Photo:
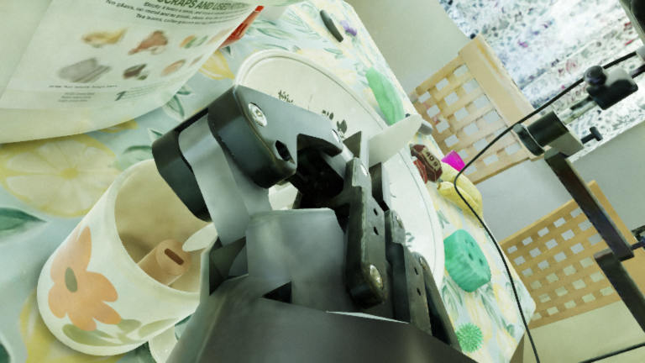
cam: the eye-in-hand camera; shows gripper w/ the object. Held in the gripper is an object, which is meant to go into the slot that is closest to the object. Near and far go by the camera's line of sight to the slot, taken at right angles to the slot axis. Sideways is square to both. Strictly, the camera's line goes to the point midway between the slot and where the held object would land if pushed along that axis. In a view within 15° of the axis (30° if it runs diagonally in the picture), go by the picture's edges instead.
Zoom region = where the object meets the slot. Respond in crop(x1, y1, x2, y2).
crop(130, 190, 230, 290)
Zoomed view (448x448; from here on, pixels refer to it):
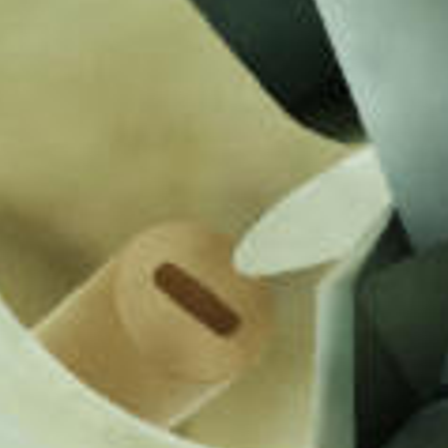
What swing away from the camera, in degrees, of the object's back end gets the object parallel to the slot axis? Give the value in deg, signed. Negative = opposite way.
-5
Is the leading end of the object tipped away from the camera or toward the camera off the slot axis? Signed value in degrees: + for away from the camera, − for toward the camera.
-5
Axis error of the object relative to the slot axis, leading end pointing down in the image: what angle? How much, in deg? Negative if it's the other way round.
-9
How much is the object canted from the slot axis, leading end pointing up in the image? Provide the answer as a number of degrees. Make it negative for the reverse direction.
+9
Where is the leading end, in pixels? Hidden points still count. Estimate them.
(237, 266)
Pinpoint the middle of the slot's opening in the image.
(196, 299)
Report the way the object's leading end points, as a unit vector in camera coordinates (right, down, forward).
[-0.81, 0.42, 0.41]
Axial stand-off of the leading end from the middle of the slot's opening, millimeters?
10.2 mm
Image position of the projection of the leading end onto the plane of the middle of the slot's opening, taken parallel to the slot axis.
(198, 298)
